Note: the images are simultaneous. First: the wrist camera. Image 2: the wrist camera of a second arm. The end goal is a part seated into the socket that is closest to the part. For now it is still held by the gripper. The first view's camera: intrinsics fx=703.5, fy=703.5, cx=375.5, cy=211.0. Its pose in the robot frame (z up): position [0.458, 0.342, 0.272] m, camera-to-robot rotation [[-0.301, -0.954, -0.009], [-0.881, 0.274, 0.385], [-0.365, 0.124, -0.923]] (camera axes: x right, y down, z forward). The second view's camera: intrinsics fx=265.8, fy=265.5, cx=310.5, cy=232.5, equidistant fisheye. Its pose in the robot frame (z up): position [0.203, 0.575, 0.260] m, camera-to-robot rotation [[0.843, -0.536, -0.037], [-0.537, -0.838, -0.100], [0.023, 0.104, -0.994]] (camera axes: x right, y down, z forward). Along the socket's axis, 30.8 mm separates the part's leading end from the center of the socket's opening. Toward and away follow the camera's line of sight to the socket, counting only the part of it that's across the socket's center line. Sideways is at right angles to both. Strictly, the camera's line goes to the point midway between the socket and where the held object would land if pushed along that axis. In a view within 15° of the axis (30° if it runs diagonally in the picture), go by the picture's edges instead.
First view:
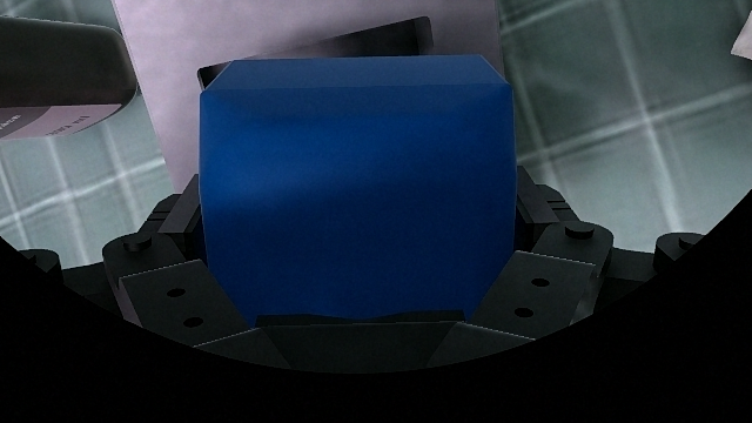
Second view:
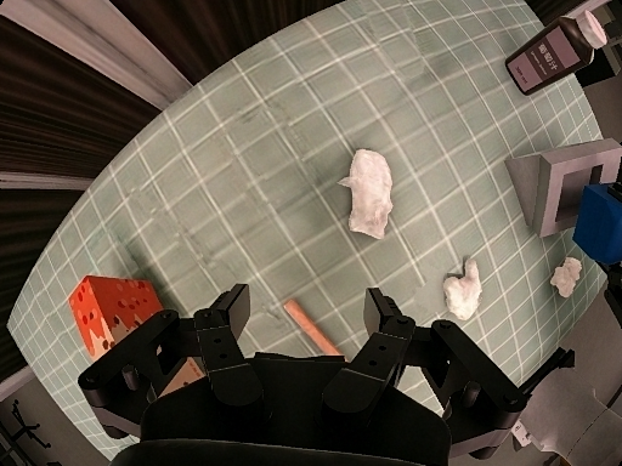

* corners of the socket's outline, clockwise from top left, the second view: (563, 174), (603, 163), (592, 210), (554, 222)
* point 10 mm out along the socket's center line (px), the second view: (584, 199)
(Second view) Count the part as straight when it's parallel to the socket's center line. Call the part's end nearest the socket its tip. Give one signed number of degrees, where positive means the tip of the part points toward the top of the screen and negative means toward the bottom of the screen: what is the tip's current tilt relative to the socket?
-11
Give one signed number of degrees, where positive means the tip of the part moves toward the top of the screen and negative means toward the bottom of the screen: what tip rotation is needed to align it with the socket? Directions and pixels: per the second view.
11
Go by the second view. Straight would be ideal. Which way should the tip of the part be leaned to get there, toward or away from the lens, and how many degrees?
Toward the lens, 5°
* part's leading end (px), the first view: (360, 178)
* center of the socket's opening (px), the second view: (579, 193)
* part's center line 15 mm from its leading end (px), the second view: (604, 217)
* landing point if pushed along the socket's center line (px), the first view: (338, 143)
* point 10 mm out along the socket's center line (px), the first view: (345, 163)
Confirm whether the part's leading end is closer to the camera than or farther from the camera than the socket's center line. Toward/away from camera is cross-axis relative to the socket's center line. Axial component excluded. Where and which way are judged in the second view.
farther
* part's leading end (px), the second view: (595, 210)
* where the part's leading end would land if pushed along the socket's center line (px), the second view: (581, 193)
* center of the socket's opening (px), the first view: (339, 152)
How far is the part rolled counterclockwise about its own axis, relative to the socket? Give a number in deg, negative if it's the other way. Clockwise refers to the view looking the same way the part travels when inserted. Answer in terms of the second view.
-10
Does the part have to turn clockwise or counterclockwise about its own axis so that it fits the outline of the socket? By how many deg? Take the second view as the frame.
10° counterclockwise
